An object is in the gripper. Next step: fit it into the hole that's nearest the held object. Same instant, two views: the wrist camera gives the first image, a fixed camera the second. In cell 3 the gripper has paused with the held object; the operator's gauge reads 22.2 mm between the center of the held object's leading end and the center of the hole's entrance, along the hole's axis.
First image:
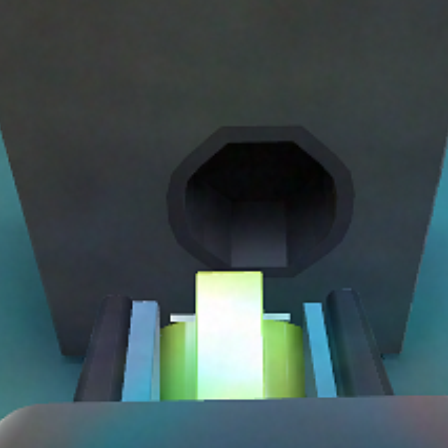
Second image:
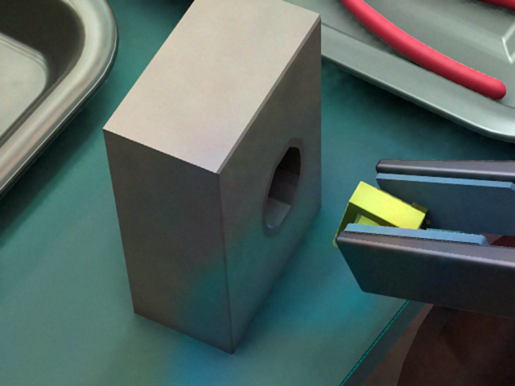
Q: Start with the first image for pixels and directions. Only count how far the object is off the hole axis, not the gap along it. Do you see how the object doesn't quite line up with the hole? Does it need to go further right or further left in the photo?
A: It needs to go further right.
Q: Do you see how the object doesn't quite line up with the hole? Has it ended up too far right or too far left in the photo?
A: It's ended up too far left.
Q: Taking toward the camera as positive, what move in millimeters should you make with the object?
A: -6.3 mm
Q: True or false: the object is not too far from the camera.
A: True
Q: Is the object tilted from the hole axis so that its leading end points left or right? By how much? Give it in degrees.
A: 0.3° left
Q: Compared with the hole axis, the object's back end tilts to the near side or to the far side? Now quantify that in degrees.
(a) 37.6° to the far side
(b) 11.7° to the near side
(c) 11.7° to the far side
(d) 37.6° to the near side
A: c
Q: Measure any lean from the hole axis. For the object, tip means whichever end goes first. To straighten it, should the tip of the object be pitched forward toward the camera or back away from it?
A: The tip should be pitched back away from the camera.
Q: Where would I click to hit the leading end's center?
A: [230, 310]
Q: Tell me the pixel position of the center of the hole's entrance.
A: [260, 208]
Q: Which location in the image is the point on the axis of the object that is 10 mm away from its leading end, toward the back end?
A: [231, 383]
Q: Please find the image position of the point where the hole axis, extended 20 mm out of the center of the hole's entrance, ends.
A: [262, 322]
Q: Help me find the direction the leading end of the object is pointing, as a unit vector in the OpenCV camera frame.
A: [0.00, -0.91, 0.42]
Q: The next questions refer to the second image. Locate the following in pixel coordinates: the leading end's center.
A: [345, 213]
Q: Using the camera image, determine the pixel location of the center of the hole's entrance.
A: [283, 188]
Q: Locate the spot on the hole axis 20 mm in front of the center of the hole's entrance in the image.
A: [345, 212]
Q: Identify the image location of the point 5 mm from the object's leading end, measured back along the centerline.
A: [361, 221]
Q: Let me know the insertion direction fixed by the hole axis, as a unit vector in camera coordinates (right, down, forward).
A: [-0.89, -0.35, 0.29]
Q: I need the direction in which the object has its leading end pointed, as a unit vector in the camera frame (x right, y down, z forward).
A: [-0.88, -0.46, 0.12]
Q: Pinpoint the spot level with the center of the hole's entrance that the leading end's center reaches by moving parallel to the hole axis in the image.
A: [276, 186]
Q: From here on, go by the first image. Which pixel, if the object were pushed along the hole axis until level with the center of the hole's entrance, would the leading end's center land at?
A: [229, 181]
